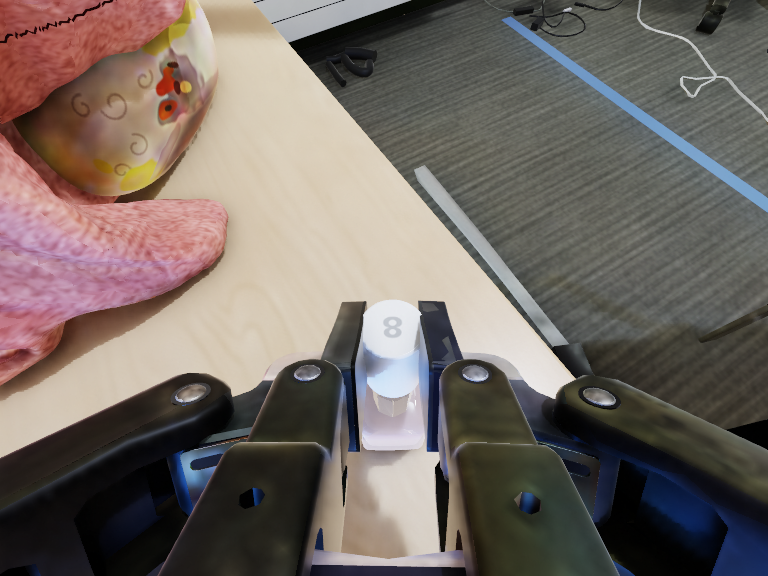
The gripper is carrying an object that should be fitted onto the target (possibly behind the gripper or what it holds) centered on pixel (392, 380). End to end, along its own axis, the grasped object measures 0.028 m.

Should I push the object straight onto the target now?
Not yet. Tilt the object's upper end 5.4° to the near side, pivoting on its bottom. Shift the object 2.2 mm to the near side. Then slide it straight on.

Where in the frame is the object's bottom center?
x=392, y=369

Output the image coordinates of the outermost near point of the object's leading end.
x=392, y=398

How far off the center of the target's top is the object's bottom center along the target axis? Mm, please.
4.1 mm

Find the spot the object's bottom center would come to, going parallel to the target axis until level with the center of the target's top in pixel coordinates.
x=392, y=373

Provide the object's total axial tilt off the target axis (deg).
5.4°
